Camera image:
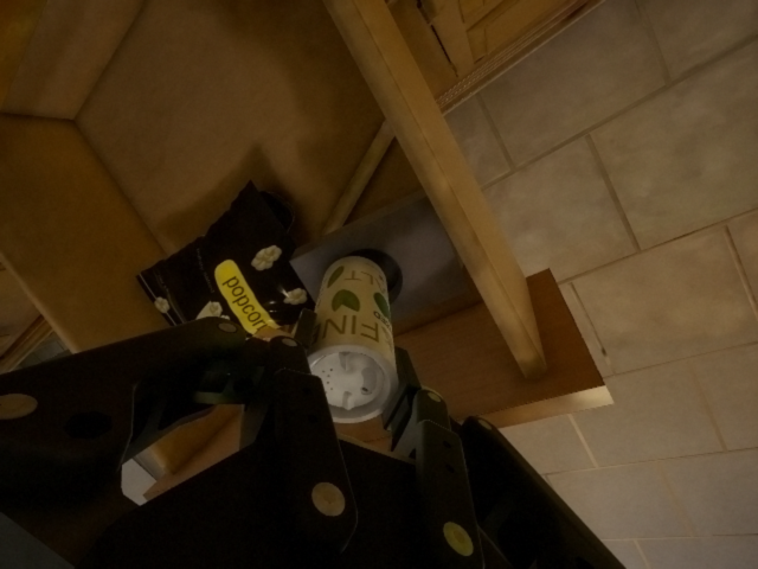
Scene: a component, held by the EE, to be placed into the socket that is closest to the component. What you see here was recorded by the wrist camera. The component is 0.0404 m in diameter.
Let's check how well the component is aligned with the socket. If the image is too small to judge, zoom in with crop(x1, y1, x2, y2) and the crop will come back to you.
crop(200, 190, 440, 430)
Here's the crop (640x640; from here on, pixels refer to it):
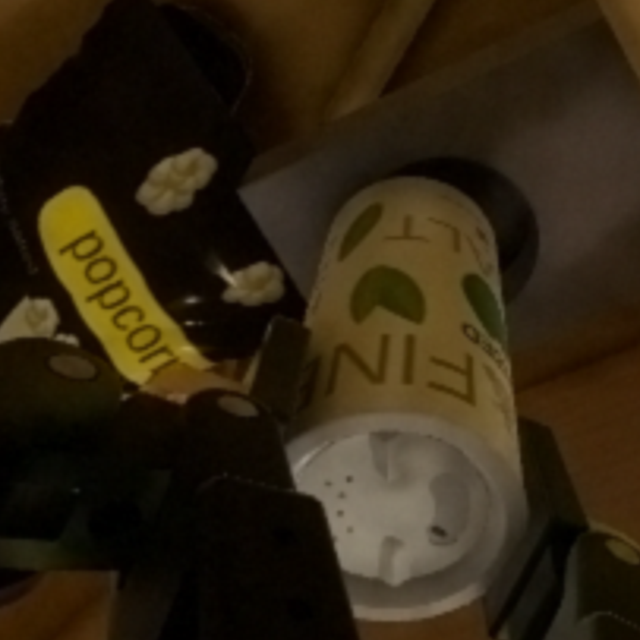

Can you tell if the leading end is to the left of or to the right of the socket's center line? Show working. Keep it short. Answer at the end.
Leading end at [412, 252], socket at [446, 245]
Gap along the axis ≈ 1.0 mm
Pushed straight in, it lands at [412, 250]
Its miss has a component of 33.7 px left
Scale that way ≈ 4.14 px/mm
Offset = 33.7 / 4.14 = 8.1 mm
Answer: Left

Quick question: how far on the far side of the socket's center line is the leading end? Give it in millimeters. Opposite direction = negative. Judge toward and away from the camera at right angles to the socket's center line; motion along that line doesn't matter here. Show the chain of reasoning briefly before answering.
Leading end at [412, 252], socket at [446, 245]
Gap along the axis ≈ 1.0 mm
Pushed straight in, it lands at [412, 250]
Its miss has a component of 4.7 px to the far side
Scale that way ≈ 3.75 px/mm
Offset = 4.7 / 3.75 = 1.3 mm
Answer: 1.3

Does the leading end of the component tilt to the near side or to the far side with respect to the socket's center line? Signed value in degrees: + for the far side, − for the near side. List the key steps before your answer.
If it were straight, the component would be seen about 25° from end-on
It's seen about 26° from end-on
Its back end leans 26 - 25 = 1° to the far side, so its leading end points to the near side
Answer: -1

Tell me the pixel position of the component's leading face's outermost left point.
[329, 251]

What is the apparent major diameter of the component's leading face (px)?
166

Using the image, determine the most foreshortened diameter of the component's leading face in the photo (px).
148

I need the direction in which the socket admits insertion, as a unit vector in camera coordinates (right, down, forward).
[-0.05, -0.43, 0.90]

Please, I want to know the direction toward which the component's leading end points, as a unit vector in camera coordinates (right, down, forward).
[-0.03, -0.44, 0.90]

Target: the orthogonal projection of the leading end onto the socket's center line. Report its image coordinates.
[446, 247]

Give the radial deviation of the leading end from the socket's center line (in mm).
8.2
